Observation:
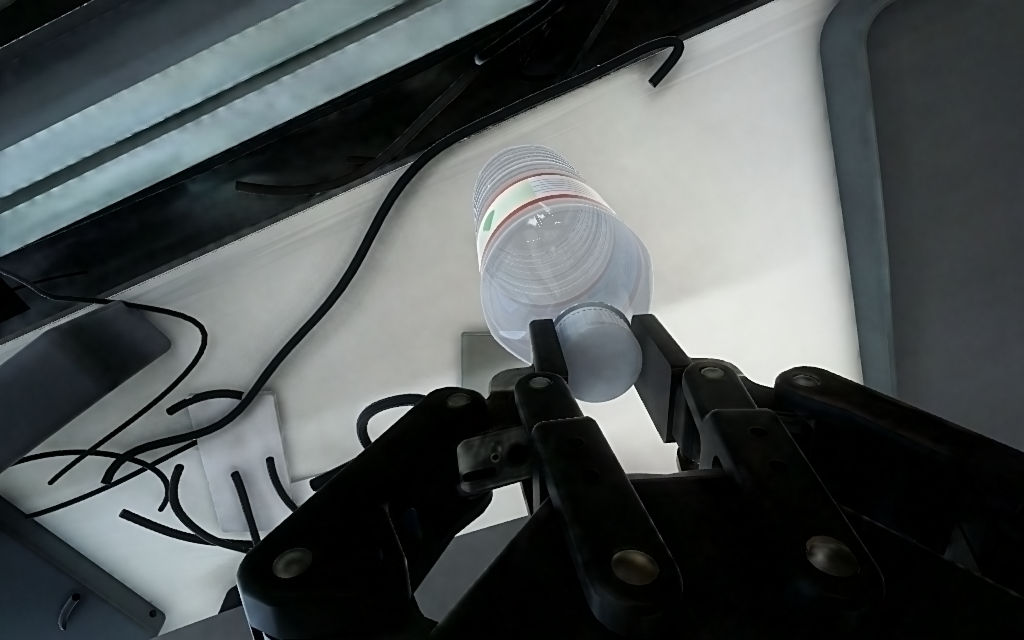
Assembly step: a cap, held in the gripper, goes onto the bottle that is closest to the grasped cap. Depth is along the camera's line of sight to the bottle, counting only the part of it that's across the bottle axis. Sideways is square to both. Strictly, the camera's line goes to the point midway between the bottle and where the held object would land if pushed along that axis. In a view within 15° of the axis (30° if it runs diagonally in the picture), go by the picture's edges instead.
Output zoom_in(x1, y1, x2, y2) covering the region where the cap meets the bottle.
zoom_in(500, 240, 660, 400)
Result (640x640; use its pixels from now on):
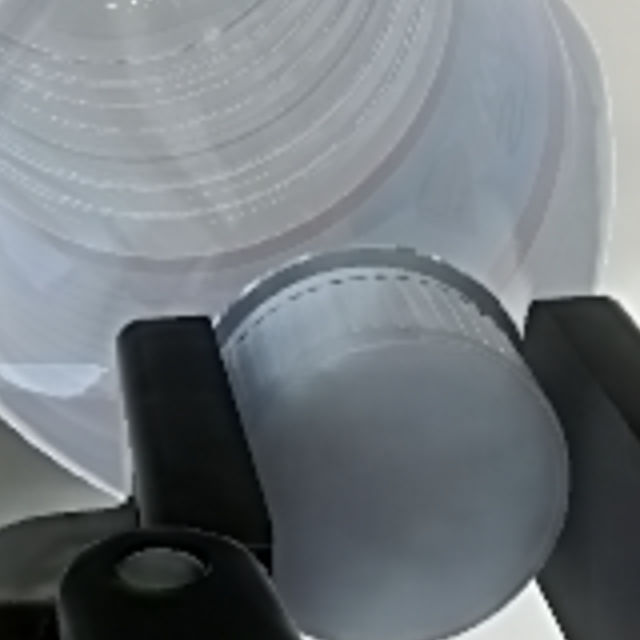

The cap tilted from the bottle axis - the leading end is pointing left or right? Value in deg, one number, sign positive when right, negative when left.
0

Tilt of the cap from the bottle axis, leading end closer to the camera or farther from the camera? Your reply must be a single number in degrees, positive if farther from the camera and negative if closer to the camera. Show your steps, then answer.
If it were straight, the cap would be seen about 31° from end-on
It's seen about 26° from end-on
Its back end leans 31 - 26 = 5° closer to the camera, so its leading end points farther from the camera
Answer: 5

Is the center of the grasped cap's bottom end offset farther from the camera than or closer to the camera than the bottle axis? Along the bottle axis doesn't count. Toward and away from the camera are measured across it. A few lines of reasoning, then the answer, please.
Leading end at [356, 408], bottle at [343, 373]
Gap along the axis ≈ 8.5 mm
Pushed straight on, it lands at [334, 358]
Its miss has a component of 17.7 px closer to the camera
Scale that way ≈ 10.65 px/mm
Offset = 17.7 / 10.65 = 1.7 mm
Answer: Closer

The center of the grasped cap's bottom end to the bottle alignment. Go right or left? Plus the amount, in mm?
Right, 0.1 mm

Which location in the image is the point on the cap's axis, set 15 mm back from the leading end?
[392, 492]

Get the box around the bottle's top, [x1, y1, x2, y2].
[200, 241, 485, 498]

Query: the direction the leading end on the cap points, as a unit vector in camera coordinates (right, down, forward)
[-0.04, -0.36, 0.93]

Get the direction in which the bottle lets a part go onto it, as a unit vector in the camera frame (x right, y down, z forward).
[-0.09, -0.44, 0.89]
